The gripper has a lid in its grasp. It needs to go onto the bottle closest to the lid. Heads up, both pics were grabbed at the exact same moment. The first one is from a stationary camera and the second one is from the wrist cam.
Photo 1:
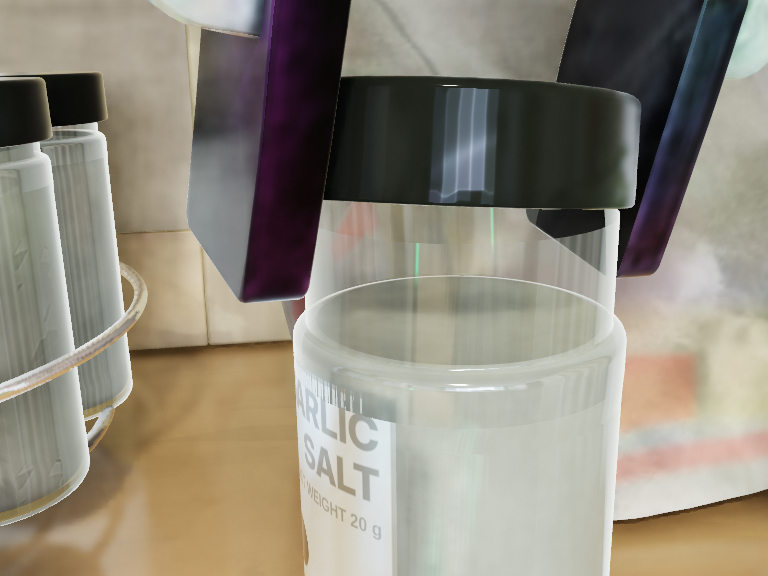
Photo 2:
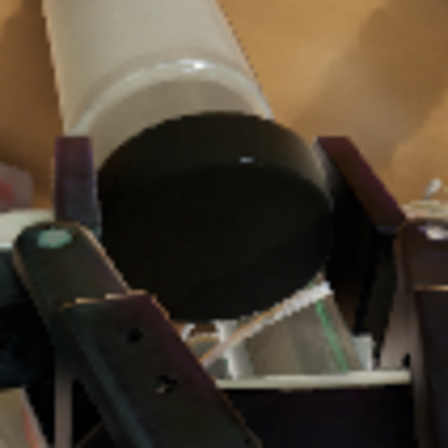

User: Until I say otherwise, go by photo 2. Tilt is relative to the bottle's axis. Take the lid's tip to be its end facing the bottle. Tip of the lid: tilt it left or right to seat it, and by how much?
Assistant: Left by 8°

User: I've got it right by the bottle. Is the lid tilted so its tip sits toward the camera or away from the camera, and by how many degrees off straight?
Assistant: Tip toward the camera, 3°

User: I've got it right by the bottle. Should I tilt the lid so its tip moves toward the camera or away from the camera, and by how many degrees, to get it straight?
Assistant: Tip away from the camera, 3°

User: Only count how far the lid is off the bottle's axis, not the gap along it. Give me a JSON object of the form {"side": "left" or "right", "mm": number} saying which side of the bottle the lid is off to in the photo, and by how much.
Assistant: {"side": "right", "mm": 3.2}

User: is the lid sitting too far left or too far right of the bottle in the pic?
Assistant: too far right
